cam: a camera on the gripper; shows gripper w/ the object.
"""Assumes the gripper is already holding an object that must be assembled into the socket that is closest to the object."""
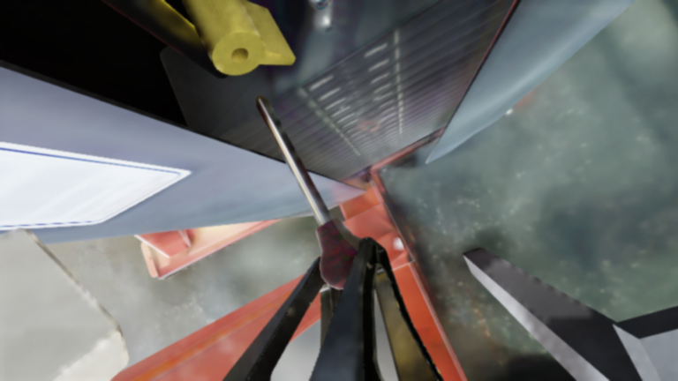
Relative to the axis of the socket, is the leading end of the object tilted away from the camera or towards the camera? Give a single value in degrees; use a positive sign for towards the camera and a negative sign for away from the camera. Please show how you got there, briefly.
Leading end at (259, 98)
50 mm back along its center line: (295, 163)
If it were straight, that would be at (296, 168)
The difference has a component of 3.5 px towards the camera
At about 0.56 px/mm, that's 3.5 / 0.56 = 6.2 mm
Its rear end leans asin(6.2 / 50) = 7° that way, so its leading end points away from the camera
Answer: -7
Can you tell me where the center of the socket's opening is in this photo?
(239, 55)
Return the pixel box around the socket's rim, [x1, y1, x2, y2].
[230, 47, 248, 62]
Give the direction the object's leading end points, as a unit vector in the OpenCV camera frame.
[-0.48, -0.83, 0.28]
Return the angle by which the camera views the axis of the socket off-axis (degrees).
49°
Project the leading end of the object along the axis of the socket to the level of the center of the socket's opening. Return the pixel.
(238, 57)
